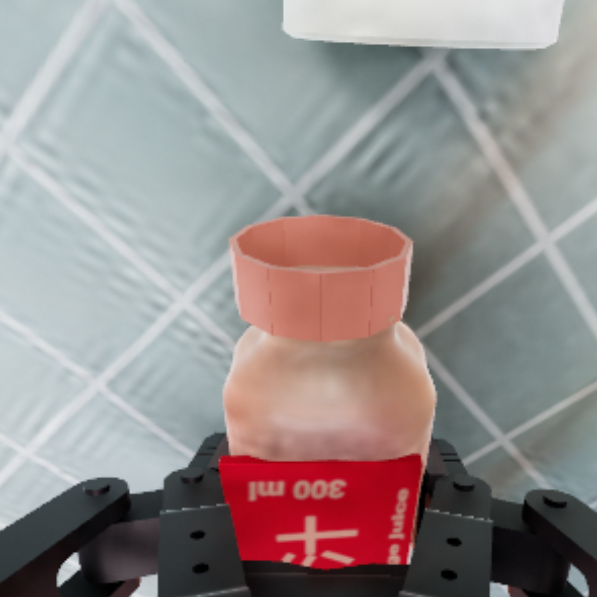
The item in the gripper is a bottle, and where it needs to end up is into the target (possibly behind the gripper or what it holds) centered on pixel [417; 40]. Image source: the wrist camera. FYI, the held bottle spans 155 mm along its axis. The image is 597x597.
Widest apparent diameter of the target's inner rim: 240 px
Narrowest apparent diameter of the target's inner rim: 8 px
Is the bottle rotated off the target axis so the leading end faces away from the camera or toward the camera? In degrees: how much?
Away, 0.6°
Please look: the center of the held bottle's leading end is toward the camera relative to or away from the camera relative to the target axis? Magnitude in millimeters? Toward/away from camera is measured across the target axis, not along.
Unclear from this view: somewhere between 3 mm toward and 15 mm away. I'd look again from closer, or from another side.
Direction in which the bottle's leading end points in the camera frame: [0.02, -0.79, -0.61]
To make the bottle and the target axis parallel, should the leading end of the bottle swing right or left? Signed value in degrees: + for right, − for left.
0.2
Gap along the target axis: 32 mm
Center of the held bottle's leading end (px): (321, 239)
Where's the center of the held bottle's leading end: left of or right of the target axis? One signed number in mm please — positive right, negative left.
-15
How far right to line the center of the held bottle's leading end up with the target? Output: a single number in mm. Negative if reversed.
15
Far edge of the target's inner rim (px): (409, 37)
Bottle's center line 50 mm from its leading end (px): (320, 437)
